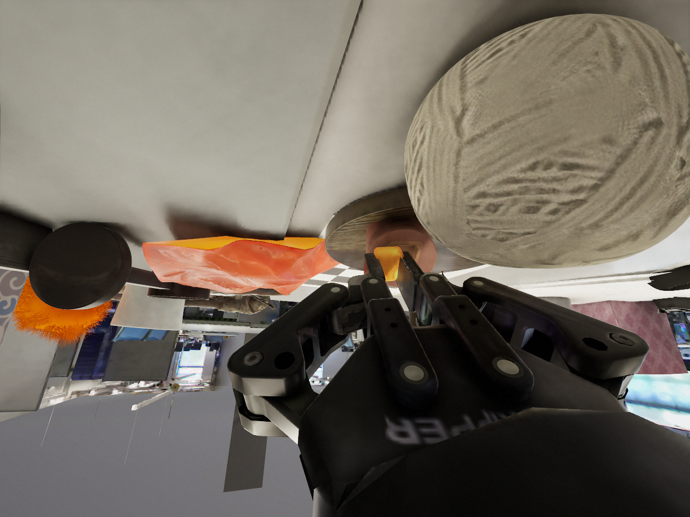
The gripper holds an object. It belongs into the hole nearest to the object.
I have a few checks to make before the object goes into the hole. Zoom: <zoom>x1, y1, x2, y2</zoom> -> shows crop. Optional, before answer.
<zoom>320, 210, 430, 320</zoom>
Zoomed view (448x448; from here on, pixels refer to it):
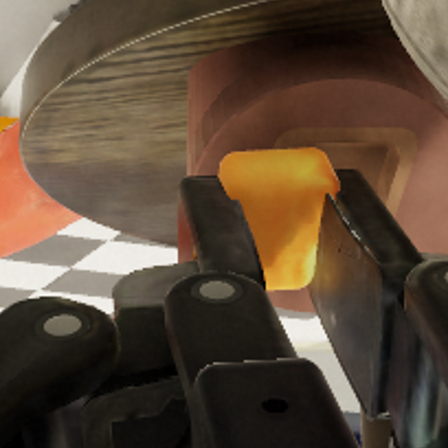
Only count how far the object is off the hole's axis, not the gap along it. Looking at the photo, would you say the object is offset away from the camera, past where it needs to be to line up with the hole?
No
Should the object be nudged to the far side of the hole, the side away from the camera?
Yes
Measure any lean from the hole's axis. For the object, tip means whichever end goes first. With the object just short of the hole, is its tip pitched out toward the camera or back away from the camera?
Out toward the camera
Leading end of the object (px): [262, 198]
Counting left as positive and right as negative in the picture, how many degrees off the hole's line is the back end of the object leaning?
-4°
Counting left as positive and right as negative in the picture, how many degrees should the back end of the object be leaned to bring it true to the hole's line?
4°
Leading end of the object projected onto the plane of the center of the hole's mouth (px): [257, 168]
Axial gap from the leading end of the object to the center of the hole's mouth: 9.2 mm
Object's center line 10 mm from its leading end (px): [273, 238]
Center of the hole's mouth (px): [331, 204]
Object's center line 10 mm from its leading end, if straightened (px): [268, 234]
